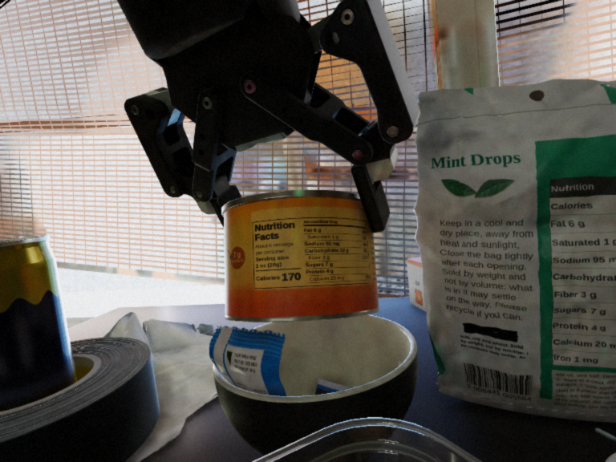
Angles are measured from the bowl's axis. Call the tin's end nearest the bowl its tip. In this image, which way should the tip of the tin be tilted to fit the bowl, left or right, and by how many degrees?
Right, 4 degrees
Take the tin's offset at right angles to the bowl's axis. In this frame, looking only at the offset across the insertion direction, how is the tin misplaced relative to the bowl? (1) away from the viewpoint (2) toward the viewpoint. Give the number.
2
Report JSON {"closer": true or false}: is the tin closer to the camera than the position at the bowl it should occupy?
{"closer": true}
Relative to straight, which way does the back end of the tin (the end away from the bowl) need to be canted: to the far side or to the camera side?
Camera side
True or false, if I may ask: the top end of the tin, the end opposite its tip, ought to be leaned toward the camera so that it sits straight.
True
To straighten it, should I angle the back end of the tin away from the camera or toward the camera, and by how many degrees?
Toward the camera, 13 degrees
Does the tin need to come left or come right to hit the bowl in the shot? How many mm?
Right, 4 mm
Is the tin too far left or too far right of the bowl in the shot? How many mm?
Left, 4 mm
